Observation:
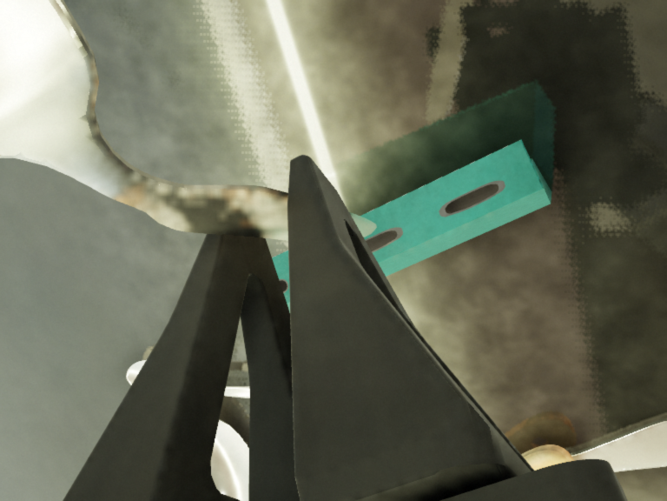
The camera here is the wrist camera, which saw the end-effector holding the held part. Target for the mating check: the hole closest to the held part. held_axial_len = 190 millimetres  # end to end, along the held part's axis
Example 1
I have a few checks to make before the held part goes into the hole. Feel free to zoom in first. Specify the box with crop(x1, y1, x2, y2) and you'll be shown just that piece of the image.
crop(330, 180, 430, 280)
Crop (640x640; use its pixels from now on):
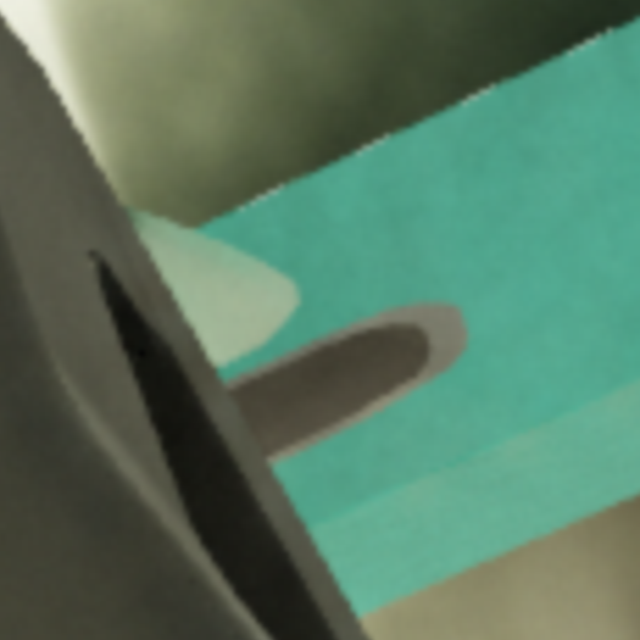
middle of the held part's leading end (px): (211, 358)
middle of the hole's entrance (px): (272, 412)
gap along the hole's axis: 10.0 mm
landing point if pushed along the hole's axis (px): (277, 373)
